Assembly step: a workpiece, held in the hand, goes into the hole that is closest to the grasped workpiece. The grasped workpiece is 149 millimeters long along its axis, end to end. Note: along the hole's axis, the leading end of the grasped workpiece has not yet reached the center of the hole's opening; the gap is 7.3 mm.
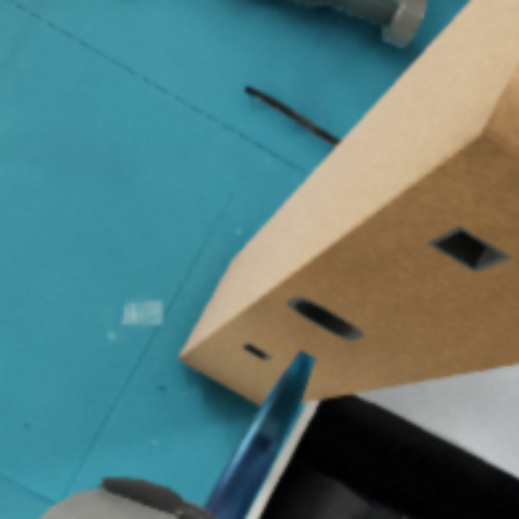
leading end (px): (308, 354)
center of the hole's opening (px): (324, 319)
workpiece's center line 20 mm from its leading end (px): (261, 441)
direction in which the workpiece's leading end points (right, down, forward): [0.48, -0.87, 0.09]
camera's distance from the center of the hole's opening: 14.7 cm
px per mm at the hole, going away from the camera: 1.6
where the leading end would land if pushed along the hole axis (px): (324, 323)
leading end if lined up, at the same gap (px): (308, 350)
